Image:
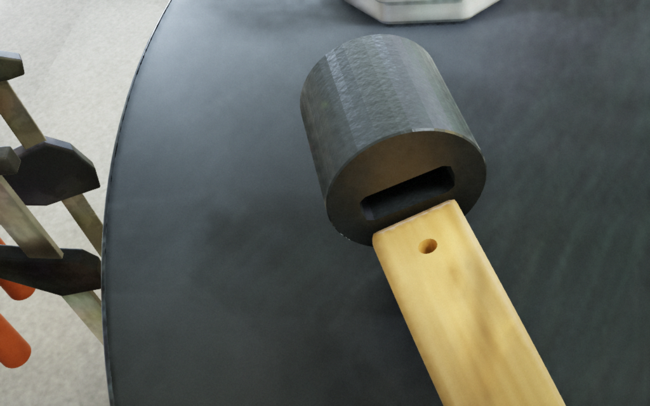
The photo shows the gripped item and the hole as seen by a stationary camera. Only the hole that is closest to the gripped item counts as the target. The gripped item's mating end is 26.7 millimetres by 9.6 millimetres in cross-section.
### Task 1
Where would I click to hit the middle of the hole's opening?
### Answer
[407, 194]
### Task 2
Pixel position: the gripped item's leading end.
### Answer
[413, 222]
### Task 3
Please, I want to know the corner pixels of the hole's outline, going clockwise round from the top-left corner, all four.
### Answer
[355, 201], [450, 162], [458, 187], [367, 223]
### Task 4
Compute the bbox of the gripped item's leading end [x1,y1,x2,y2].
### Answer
[370, 197, 455, 246]
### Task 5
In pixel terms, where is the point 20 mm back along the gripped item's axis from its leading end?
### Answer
[439, 275]
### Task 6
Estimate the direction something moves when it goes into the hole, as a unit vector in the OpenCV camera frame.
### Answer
[-0.19, -0.71, 0.68]
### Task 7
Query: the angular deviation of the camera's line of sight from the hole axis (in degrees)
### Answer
49
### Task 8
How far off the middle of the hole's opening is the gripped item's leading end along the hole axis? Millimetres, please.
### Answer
3 mm
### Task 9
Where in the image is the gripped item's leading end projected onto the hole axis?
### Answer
[410, 202]
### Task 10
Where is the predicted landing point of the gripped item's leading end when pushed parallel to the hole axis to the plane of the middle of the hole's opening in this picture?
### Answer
[410, 214]
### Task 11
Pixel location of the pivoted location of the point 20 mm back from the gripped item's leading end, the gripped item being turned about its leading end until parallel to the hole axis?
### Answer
[434, 277]
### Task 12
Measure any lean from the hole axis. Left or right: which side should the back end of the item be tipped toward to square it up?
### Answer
Left
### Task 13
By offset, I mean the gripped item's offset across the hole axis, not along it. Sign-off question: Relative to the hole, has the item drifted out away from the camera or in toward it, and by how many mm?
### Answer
Out away from the camera, 9 mm
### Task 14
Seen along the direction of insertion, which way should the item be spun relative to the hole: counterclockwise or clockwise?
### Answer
It should be spun counterclockwise.
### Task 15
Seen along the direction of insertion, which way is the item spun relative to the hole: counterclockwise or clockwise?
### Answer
It's spun clockwise.
